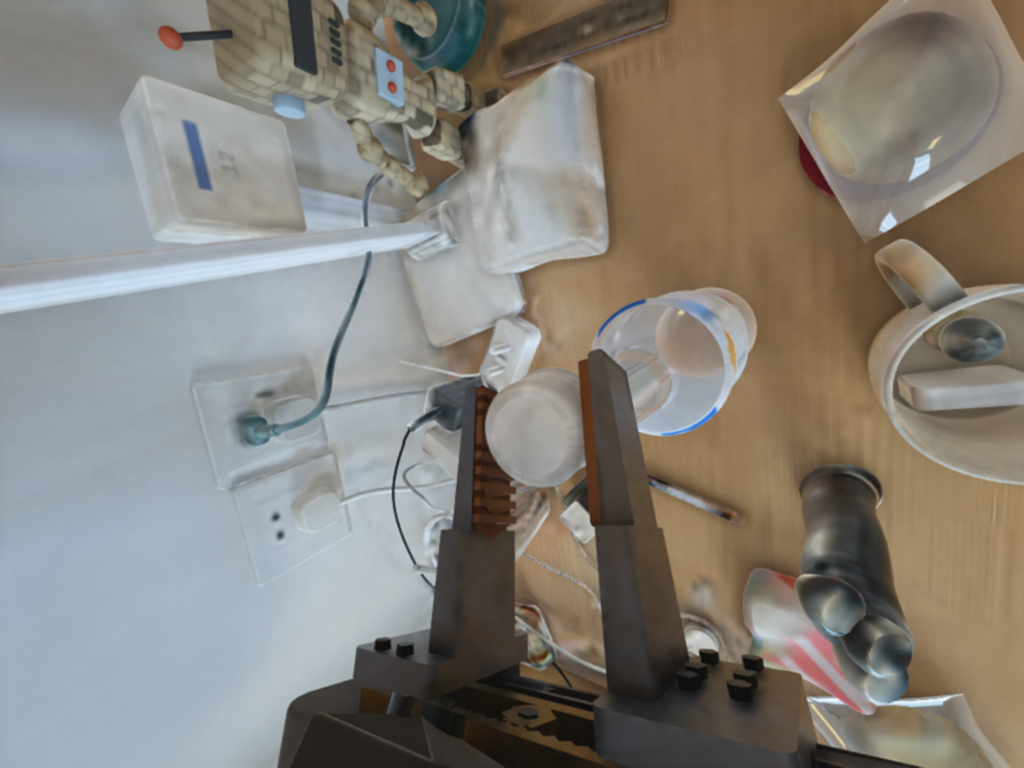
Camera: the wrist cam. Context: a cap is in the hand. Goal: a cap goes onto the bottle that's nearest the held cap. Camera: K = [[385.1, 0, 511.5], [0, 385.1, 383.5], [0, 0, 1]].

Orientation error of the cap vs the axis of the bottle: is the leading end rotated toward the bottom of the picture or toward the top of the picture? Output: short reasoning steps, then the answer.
Leading end at (555, 419)
10 mm back along its center line: (540, 429)
If it were straight, that would be at (538, 430)
The difference has a component of 1.6 px toward the top of the picture
At about 3.52 px/mm, that's 1.6 / 3.52 = 0.5 mm
Its rear end leans asin(0.5 / 10) = 3° that way, so its leading end points toward the bottom of the picture
So: Down

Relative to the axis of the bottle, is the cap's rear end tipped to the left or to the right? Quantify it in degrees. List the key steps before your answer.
Leading end at (555, 419)
10 mm back along its center line: (540, 429)
If it were straight, that would be at (538, 430)
The difference has a component of 2.4 px to the right
At about 3.37 px/mm, that's 2.4 / 3.37 = 0.7 mm
Its rear end leans asin(0.7 / 10) = 4° that way, so its leading end points to the left
So: 4 degrees right

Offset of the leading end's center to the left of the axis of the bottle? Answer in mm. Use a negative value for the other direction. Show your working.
Leading end at (555, 419), bottle at (626, 390)
Gap along the axis ≈ 36.6 mm
Pushed straight on, it lands at (602, 389)
Its miss has a component of 24.5 px to the left
Scale that way ≈ 2.77 px/mm
Offset = 24.5 / 2.77 = 8.8 mm
So: 8.8
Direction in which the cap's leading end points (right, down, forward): [0.49, -0.18, 0.85]
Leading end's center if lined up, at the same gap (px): (584, 420)
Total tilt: 5 degrees
